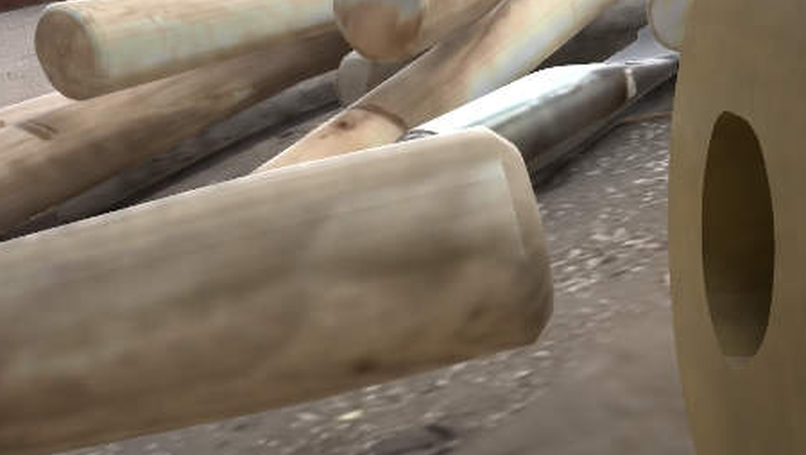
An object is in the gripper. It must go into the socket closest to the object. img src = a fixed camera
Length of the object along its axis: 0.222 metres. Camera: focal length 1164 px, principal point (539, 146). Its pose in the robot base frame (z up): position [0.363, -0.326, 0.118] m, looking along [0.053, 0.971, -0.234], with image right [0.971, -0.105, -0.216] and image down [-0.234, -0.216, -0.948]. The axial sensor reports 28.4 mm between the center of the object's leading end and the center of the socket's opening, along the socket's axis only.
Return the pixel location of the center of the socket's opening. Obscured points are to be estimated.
(733, 237)
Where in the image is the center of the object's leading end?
(535, 224)
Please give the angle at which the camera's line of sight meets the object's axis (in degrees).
81°
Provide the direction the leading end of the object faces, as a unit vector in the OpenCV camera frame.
[0.96, -0.23, 0.18]
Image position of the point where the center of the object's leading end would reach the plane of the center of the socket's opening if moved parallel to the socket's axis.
(700, 222)
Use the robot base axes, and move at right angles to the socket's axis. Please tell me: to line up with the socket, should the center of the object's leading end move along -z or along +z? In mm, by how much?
+z, 3.5 mm
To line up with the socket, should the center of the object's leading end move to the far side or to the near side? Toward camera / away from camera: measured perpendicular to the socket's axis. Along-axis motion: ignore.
Near side
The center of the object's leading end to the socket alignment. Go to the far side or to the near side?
Near side
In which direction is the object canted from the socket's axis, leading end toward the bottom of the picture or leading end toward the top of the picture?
Up
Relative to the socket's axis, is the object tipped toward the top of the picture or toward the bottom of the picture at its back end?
Down
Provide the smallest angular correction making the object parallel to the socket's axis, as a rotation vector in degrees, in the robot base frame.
[-2, 12, -7]
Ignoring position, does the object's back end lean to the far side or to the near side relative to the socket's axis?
Near side
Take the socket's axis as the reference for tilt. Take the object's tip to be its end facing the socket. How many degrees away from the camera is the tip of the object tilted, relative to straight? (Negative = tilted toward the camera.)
3°
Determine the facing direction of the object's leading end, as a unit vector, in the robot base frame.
[0.99, 0.12, -0.03]
